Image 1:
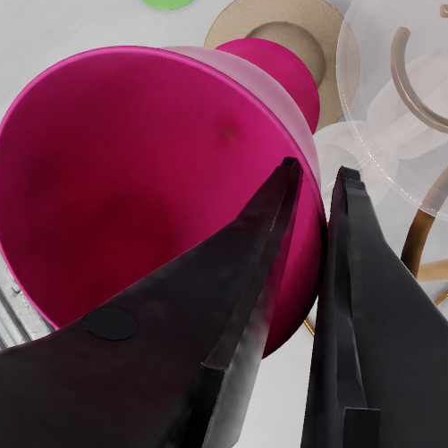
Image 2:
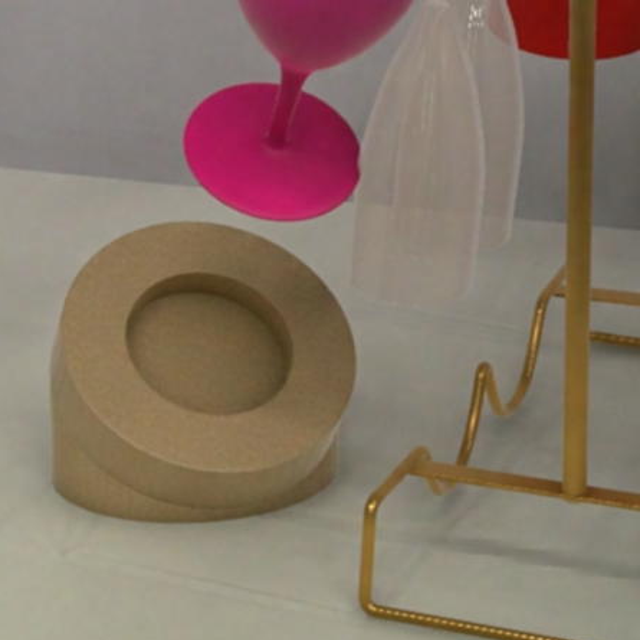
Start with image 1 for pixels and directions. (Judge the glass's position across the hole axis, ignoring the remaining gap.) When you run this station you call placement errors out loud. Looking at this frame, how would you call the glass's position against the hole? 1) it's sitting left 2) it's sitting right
1

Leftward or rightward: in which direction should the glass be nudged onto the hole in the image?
Rightward

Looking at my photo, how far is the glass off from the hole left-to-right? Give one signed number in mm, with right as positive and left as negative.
-1.9 mm

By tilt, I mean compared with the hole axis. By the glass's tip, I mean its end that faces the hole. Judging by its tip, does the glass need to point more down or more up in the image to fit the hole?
up

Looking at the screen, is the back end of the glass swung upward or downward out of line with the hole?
upward

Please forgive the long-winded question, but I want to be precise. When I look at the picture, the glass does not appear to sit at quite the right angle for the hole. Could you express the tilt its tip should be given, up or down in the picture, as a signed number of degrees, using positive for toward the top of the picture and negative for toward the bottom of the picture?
+4°
